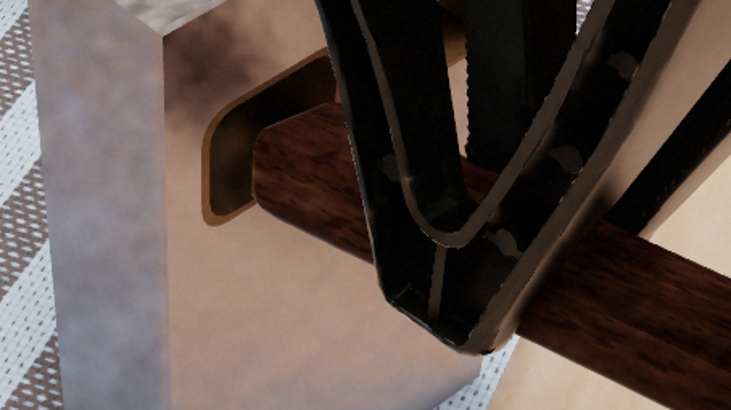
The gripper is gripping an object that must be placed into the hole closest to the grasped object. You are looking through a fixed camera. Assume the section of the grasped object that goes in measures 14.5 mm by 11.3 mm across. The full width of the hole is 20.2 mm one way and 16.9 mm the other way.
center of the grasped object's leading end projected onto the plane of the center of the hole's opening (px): (261, 129)
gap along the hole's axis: 5 mm
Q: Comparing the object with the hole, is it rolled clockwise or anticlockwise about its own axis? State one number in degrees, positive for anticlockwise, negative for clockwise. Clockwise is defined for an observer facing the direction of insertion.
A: -12
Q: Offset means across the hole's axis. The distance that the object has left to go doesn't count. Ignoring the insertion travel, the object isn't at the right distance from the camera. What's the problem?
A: It's too close to the camera.
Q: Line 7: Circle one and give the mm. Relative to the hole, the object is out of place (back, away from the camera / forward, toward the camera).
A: Forward, toward the camera, 3 mm
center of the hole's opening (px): (273, 136)
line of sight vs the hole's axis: 58°
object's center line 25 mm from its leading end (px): (455, 227)
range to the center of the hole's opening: 22.6 cm
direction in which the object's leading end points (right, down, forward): [-0.62, -0.39, 0.68]
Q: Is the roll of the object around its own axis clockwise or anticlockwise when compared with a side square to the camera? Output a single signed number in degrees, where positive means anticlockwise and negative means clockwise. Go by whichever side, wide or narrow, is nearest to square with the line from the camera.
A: +35
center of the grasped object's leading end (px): (290, 150)
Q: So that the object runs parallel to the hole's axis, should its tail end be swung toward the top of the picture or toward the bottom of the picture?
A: down
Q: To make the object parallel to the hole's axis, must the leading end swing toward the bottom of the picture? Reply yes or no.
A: no
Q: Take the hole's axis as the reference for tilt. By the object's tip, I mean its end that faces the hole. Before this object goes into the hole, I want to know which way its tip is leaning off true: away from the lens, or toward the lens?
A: Away from the lens
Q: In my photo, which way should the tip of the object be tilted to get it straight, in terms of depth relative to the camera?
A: Toward the camera
